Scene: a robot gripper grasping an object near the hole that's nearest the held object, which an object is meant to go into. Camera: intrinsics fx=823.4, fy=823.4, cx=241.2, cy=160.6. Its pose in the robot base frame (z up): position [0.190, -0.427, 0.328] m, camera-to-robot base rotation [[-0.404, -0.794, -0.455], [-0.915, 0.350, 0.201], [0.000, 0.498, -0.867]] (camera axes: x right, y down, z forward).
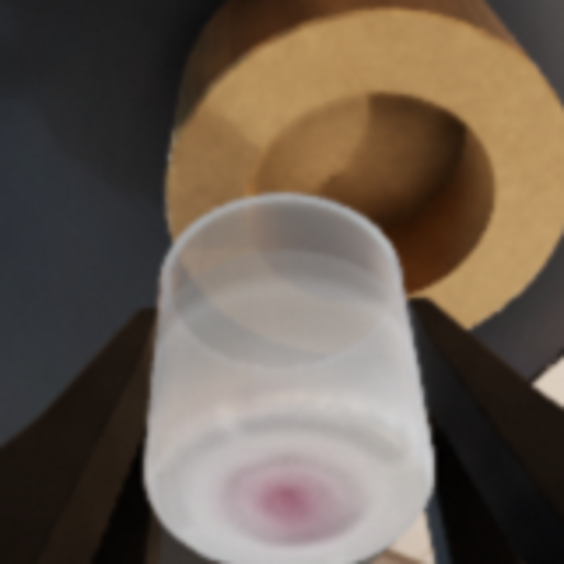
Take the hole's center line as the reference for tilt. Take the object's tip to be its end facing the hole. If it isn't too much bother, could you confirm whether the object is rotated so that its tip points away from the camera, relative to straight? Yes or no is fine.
No

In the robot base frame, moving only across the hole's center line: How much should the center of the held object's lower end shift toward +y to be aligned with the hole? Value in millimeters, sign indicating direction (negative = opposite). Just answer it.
-15.6

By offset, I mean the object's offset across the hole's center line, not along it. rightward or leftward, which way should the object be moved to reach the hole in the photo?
rightward

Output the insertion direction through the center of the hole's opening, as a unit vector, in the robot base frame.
[0.00, 0.00, -1.00]

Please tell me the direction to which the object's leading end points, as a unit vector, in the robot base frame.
[0.05, -0.03, -1.00]

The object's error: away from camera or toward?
Away from the camera.

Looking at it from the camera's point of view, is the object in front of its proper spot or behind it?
behind
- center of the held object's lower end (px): (280, 289)
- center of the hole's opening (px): (369, 205)
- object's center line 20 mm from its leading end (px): (285, 396)
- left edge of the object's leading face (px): (163, 304)
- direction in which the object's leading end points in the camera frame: [0.01, -0.55, 0.84]
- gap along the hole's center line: 13.4 mm
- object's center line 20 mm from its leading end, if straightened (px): (287, 389)
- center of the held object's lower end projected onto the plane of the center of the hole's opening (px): (277, 237)
